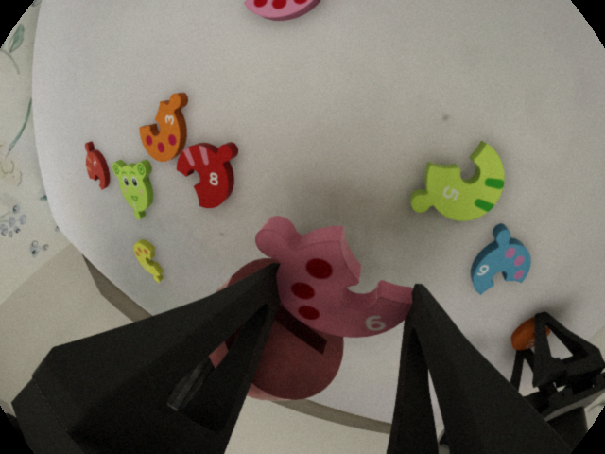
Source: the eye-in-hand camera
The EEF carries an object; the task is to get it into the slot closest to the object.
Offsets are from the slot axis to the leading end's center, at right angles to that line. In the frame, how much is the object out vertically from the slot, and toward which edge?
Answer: 3.2 mm, toward the top edge
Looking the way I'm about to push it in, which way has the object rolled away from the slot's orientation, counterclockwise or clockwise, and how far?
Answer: Counterclockwise, 2°.
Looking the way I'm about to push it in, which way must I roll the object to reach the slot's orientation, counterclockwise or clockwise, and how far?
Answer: Clockwise, 2°.
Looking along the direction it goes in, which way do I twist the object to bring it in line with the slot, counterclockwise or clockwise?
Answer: Twist it 2° clockwise.
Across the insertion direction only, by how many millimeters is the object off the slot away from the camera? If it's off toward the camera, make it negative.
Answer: -5.8 mm
